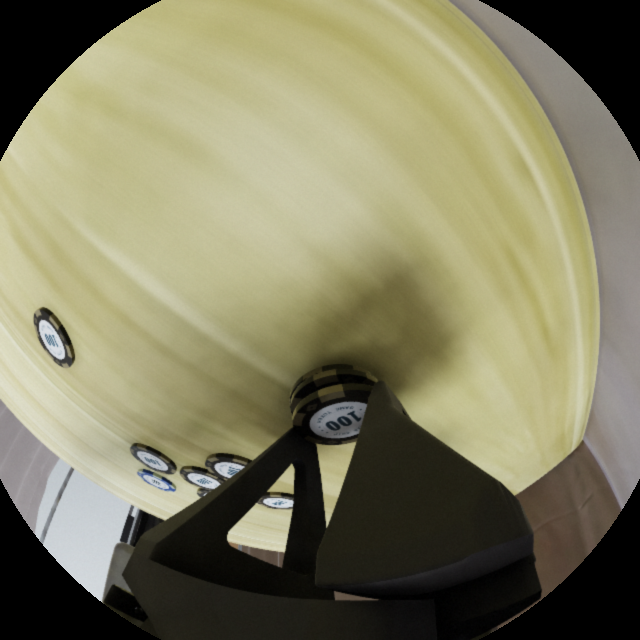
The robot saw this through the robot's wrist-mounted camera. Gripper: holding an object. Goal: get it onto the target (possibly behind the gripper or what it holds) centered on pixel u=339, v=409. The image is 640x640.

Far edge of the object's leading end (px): [344, 438]
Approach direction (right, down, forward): [-0.04, -0.48, 0.88]
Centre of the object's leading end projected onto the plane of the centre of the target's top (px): [341, 410]
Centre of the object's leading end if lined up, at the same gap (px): [339, 415]

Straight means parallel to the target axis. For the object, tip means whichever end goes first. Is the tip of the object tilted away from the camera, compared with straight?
No

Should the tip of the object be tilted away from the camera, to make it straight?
Yes
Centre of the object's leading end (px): [342, 415]
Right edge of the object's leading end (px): [389, 406]

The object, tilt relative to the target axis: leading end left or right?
Left

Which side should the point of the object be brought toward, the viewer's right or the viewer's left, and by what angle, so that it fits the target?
The viewer's right, 2°
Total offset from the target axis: 0.0010 m
